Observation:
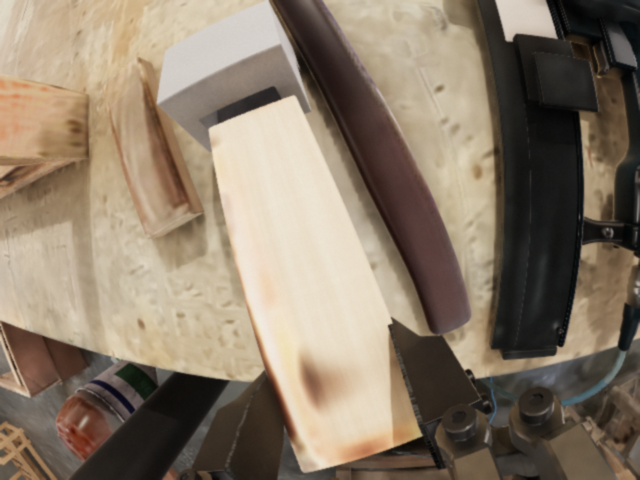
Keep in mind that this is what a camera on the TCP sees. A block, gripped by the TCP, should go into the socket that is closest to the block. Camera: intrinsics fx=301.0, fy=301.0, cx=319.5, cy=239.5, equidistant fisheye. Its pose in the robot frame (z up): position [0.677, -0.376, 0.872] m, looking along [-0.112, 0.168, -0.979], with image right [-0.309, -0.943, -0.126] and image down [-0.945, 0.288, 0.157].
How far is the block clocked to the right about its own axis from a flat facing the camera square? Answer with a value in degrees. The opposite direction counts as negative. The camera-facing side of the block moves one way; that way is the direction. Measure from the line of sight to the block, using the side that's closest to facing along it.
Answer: -5
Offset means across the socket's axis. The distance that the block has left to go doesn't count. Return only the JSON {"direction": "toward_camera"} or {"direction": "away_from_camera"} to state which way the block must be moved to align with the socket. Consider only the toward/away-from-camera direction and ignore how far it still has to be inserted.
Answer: {"direction": "away_from_camera"}
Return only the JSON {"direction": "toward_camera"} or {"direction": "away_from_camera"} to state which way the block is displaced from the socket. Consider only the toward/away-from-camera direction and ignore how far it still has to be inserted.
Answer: {"direction": "toward_camera"}
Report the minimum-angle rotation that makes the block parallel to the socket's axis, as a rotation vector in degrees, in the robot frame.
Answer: [-3, -2, -6]
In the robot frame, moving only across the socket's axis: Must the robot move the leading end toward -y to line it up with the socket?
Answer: no
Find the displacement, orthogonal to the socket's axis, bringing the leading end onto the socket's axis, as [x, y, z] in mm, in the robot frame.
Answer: [-2.2, 8.8, -4.8]
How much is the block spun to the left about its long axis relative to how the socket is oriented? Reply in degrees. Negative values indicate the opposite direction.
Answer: -8
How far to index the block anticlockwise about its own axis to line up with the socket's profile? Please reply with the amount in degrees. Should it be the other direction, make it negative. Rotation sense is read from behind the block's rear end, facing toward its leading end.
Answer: 8
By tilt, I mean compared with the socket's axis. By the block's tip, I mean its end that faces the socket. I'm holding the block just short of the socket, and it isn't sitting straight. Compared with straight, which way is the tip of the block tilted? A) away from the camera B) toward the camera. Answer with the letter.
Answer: A
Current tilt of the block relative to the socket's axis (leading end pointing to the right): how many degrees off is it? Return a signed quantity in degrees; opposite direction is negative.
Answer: -5
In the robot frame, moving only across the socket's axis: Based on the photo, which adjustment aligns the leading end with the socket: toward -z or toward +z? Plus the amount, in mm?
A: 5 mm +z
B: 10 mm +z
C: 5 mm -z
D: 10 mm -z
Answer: C
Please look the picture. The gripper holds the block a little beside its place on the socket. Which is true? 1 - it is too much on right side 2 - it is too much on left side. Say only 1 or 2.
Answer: 1
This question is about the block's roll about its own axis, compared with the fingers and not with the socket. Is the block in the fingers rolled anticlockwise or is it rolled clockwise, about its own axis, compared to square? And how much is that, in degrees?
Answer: 9 degrees clockwise
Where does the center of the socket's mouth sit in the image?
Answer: (243, 114)
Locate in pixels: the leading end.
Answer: (257, 124)
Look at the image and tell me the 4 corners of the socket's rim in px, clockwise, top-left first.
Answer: (197, 119), (274, 85), (288, 111), (218, 140)
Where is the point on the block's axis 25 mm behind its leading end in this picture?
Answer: (267, 158)
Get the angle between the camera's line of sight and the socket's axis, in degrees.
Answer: 46
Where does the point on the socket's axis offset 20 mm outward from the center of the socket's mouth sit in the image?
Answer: (247, 140)
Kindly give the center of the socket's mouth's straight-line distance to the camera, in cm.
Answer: 18.1 cm
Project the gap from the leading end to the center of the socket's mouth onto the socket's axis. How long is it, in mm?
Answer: 17 mm
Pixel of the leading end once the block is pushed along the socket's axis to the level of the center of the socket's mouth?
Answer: (253, 103)
